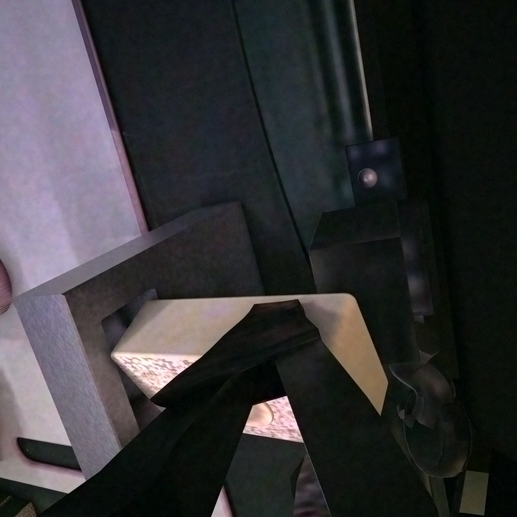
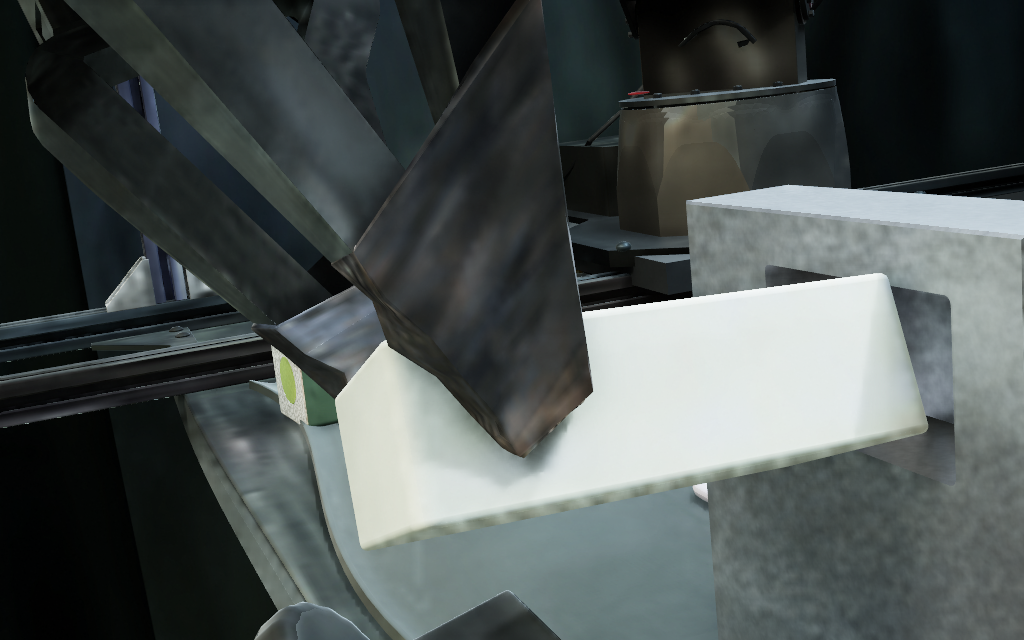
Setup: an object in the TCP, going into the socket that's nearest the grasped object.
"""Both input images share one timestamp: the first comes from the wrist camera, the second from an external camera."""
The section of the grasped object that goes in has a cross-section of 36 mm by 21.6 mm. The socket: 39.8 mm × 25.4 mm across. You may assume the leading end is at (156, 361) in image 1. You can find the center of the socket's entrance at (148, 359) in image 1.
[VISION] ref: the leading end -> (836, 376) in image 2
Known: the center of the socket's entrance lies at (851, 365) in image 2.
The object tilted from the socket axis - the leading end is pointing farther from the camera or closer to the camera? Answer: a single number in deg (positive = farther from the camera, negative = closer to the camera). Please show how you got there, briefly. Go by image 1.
If it were straight, the object would be seen about 48° from end-on
It's seen about 46° from end-on
Its rear end leans 48 - 46 = 2° closer to the camera, so its leading end points farther from the camera
Answer: 2

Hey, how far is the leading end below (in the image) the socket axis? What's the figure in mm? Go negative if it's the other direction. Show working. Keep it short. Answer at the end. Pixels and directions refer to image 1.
Leading end at (156, 361), socket at (148, 359)
Gap along the axis ≈ 1.5 mm
Pushed straight in, it lands at (153, 361)
Its miss has a component of 1.7 px down in the image
Scale that way ≈ 3.2 px/mm
Offset = 1.7 / 3.2 = 0.5 mm
Answer: 0.5

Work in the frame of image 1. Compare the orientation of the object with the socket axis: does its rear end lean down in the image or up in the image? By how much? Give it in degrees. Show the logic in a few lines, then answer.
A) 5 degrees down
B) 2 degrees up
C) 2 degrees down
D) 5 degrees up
Leading end at (156, 361)
50 mm back along its center line: (293, 368)
If it were straight, that would be at (297, 362)
The difference has a component of 5.7 px down in the image
At about 3.81 px/mm, that's 5.7 / 3.81 = 1.5 mm
Its rear end leans asin(1.5 / 50) = 2° that way, so its leading end points up in the image
Answer: C

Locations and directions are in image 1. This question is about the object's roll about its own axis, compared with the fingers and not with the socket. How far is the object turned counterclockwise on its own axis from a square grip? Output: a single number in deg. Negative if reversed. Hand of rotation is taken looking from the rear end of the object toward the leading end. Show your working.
Across its leading end, its midline runs from (139, 390) to (172, 335)
Square in the fingers, that would run from (137, 387) to (174, 338)
So it's rolled about 8° counterclockwise
Answer: 8

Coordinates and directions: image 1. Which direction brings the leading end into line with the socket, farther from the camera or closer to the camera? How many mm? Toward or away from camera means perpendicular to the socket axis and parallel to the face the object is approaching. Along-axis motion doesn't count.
2.2 mm closer

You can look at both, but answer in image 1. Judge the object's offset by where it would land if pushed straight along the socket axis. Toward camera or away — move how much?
2.2 mm toward the camera.

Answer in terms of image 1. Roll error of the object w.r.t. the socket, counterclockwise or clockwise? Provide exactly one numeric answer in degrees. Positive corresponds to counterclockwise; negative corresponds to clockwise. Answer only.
23

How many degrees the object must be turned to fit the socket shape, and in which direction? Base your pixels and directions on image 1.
23° clockwise

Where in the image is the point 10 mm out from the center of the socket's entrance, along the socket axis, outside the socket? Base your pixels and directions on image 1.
(173, 359)

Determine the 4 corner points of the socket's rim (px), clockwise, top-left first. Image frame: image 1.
(99, 320), (154, 286), (188, 392), (142, 438)

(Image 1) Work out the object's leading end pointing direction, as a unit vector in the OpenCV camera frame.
[-0.84, 0.07, 0.54]

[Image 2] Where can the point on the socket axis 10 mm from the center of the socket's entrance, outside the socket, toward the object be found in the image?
(793, 378)

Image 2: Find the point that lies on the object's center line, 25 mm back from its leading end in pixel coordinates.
(686, 401)

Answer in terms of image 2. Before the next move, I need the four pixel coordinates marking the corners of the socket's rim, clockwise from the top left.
(764, 263), (950, 296), (956, 488), (774, 419)

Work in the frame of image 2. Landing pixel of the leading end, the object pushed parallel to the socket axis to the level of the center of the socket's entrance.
(844, 374)

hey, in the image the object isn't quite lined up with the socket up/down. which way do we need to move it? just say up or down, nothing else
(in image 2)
up

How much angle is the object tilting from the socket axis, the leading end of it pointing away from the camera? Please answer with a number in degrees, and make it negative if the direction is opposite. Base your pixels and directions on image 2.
1

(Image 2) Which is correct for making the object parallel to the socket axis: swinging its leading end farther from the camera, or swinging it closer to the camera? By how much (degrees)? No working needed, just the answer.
1 degree closer

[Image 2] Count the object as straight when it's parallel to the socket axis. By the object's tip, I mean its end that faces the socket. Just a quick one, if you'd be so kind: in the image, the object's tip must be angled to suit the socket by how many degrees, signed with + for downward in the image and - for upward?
-3°

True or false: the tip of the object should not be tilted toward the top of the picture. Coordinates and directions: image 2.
False
